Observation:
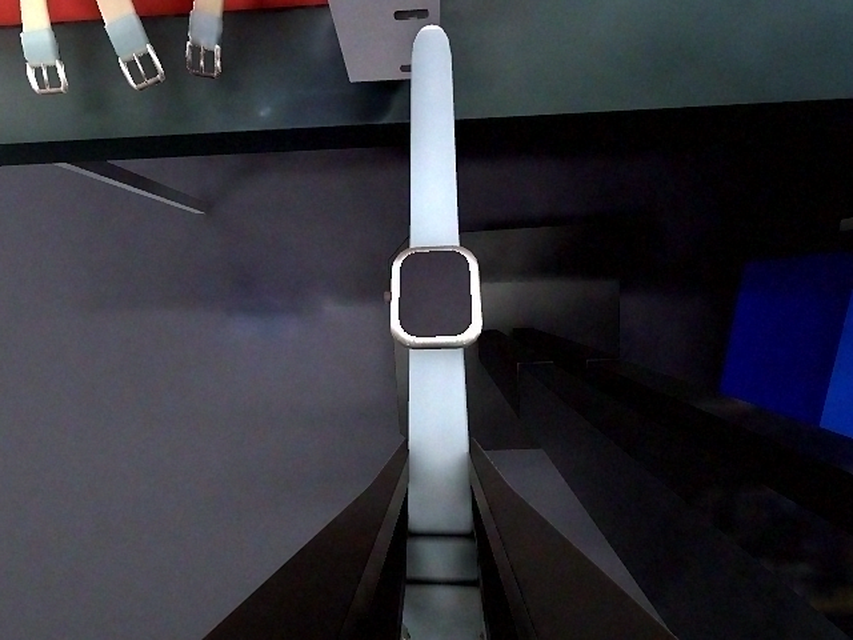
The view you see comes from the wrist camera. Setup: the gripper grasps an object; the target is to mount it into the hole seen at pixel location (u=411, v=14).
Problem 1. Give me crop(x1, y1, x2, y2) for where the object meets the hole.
crop(380, 0, 520, 140)
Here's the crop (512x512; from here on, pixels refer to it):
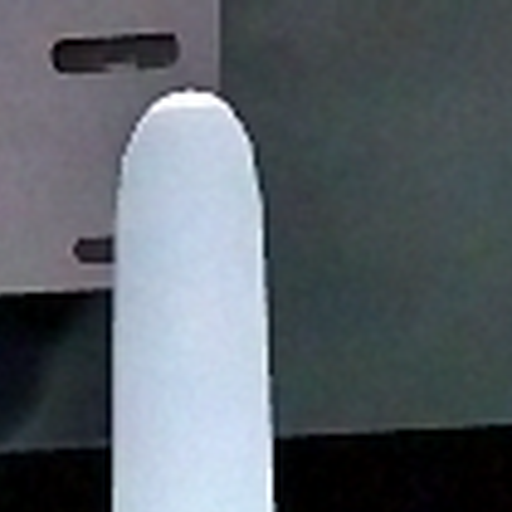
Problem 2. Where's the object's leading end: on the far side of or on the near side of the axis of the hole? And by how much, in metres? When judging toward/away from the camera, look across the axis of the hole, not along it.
near side, 0.0008 m
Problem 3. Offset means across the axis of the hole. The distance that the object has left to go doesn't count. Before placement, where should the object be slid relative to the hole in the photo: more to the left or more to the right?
It should be slid more to the left.
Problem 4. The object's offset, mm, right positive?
10.6 mm
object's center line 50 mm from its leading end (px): [191, 360]
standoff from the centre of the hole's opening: 0.0130 m
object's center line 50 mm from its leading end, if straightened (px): [188, 330]
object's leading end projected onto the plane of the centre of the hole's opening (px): [185, 50]
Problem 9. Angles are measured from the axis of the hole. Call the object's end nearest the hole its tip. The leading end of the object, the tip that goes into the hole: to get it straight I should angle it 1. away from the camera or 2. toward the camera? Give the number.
1
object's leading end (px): [186, 101]
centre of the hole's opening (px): [115, 54]
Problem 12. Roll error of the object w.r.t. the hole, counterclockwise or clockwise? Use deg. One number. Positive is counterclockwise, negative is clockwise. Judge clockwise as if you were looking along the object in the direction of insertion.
1
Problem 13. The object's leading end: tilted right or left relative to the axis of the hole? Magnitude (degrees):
left, 1 degree
